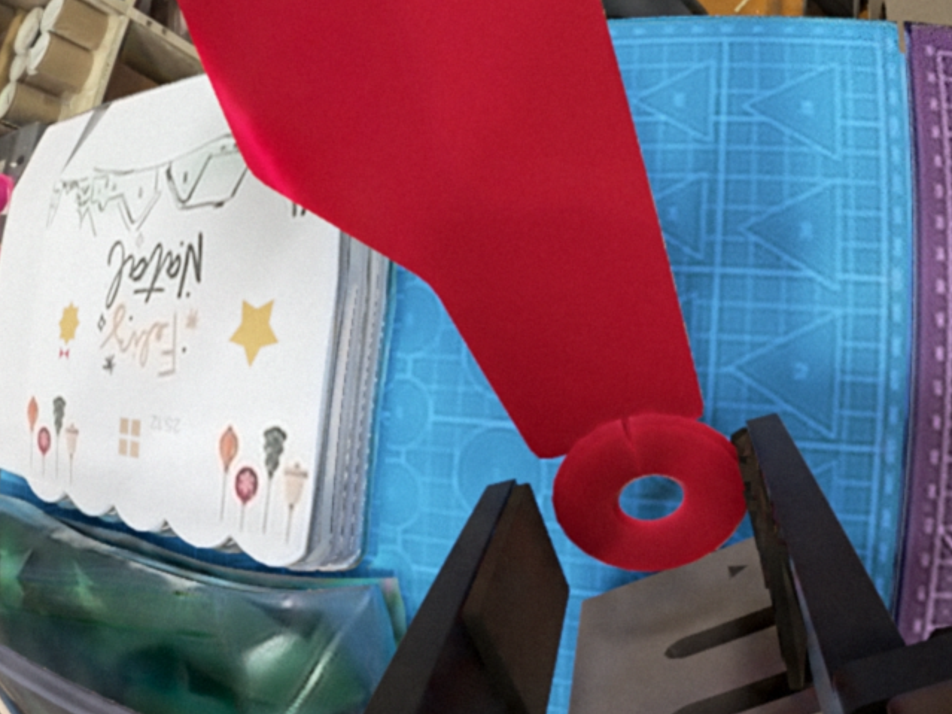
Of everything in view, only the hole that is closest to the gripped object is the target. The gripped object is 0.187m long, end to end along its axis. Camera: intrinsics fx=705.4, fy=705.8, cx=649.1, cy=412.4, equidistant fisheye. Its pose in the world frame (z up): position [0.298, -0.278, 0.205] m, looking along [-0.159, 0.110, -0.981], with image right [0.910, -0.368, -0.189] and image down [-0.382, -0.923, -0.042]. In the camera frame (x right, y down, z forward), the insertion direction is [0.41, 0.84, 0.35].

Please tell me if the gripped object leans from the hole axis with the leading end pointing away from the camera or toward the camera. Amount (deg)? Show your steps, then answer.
Leading end at [688, 563]
50 mm back along its center line: [579, 364]
If it were straight, that would be at [581, 355]
The difference has a component of 5.9 px toward the camera
At about 1.36 px/mm, that's 5.9 / 1.36 = 4.3 mm
Its rear end leans asin(4.3 / 50) = 5° that way, so its leading end points away from the camera
Answer: 5° away
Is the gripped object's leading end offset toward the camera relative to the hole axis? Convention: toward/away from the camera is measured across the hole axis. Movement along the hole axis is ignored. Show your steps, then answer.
Leading end at [688, 563], hole at [745, 625]
Gap along the axis ≈ 24.3 mm
Pushed straight in, it lands at [729, 641]
Its miss has a component of 7.6 px toward the camera
Scale that way ≈ 2.74 px/mm
Offset = 7.6 / 2.74 = 2.8 mm
Answer: Yes
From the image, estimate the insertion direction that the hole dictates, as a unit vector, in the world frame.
[0.00, -0.89, -0.46]
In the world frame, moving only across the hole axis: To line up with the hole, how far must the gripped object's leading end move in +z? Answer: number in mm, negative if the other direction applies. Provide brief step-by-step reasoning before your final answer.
Move right ≈ 4.8 mm, along [0.98, 0.09, -0.18]
Move away from the camera ≈ 2.8 mm, along [-0.20, 0.45, -0.87]
z: 4.8 × -0.18 + 2.8 × -0.87 = -3.3 mm
Answer: -3.3
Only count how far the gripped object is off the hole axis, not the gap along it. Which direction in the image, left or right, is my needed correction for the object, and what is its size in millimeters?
Right, 4.8 mm
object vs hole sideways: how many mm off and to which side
4.8 mm, left
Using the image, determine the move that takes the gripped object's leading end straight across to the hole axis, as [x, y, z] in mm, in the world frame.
[4.1, 1.7, -3.3]
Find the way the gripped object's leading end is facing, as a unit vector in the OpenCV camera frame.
[0.41, 0.80, 0.43]
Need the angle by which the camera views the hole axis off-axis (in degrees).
51
